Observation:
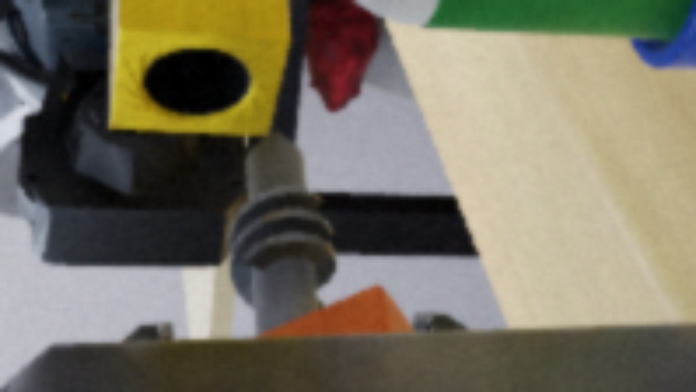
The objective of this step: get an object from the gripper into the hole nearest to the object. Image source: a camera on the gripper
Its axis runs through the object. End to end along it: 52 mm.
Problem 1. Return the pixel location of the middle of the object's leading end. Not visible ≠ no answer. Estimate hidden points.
(273, 139)
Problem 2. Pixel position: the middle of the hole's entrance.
(196, 85)
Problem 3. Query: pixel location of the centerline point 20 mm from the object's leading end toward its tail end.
(281, 247)
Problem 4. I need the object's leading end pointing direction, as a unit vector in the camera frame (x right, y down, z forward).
[-0.08, -0.64, 0.76]
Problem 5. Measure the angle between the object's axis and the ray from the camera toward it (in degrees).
38
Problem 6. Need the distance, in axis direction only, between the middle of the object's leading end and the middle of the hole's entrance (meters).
0.003
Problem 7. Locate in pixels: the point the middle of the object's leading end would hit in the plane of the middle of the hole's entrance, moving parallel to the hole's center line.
(272, 120)
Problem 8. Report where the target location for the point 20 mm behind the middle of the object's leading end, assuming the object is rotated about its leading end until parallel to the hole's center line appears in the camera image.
(283, 276)
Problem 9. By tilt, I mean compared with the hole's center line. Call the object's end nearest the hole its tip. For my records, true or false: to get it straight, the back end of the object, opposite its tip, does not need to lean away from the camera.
False
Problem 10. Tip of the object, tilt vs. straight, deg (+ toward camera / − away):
-15°
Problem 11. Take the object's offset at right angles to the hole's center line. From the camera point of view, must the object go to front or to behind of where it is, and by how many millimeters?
To front, 8 mm
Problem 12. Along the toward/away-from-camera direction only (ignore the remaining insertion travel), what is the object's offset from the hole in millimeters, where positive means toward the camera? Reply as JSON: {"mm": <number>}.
{"mm": -8}
